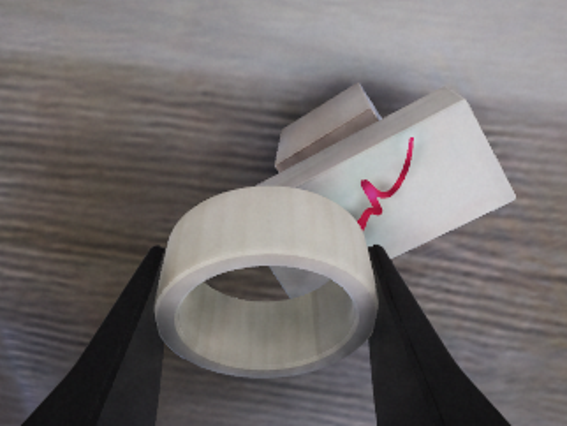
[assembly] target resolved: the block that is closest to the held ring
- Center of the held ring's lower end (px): [267, 256]
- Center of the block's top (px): [374, 208]
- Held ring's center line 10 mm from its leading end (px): [267, 299]
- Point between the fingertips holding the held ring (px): [272, 268]
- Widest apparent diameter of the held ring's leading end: 199 px
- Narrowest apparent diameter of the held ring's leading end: 127 px
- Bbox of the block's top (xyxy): [234, 96, 520, 307]
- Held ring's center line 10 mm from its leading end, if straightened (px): [262, 286]
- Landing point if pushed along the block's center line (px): [271, 224]

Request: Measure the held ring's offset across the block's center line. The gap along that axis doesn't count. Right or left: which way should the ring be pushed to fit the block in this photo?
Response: It should be pushed to the right.

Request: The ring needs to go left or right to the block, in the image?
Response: Right

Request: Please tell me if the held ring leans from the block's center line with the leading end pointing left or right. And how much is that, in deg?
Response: 3 degrees left

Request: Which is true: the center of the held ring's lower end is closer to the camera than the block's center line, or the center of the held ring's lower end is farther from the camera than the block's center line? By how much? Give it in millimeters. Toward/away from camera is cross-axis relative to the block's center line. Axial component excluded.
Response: 3 mm farther

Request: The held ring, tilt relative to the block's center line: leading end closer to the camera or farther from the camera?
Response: Closer

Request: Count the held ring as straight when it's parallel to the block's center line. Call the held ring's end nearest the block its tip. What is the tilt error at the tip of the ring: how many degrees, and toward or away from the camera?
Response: 20° toward the camera
